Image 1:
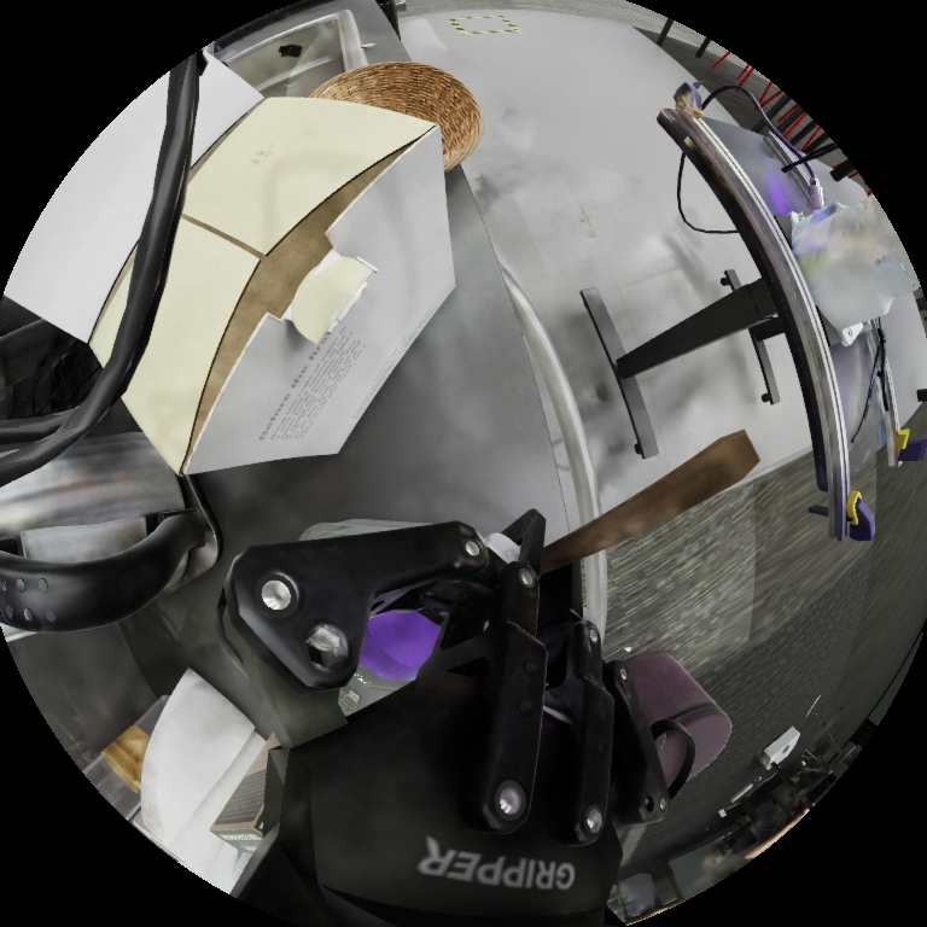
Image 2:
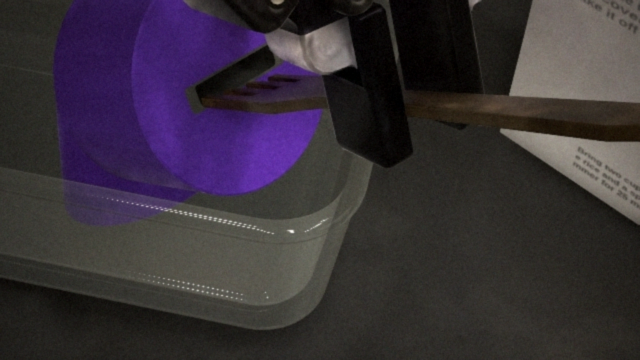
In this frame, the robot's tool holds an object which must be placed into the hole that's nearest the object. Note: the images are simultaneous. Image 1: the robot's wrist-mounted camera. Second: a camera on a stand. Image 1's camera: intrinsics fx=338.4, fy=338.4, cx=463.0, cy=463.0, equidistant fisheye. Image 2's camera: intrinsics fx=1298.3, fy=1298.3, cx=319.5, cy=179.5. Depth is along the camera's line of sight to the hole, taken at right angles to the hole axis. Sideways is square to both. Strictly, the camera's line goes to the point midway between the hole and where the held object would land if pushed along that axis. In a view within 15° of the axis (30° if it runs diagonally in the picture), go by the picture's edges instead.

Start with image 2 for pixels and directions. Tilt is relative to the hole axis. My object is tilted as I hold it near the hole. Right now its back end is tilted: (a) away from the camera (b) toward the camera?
b
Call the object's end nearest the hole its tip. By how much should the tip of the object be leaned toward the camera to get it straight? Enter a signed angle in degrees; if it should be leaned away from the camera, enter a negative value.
11°
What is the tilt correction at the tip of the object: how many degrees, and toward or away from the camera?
11° toward the camera
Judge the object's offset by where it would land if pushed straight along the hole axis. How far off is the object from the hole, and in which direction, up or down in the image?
4.2 mm down
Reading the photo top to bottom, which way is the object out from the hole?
Toward the bottom
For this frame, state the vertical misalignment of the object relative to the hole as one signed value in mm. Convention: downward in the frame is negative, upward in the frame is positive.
-4.2 mm
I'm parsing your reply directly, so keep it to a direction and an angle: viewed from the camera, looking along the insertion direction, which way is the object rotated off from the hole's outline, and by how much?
clockwise 10°
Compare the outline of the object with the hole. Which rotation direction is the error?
Clockwise
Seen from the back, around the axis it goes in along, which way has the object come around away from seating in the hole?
Clockwise
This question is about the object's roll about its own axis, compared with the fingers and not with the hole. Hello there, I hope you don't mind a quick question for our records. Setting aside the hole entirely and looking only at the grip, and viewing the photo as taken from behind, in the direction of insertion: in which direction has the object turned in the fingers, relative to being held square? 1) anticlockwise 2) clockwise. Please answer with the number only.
2
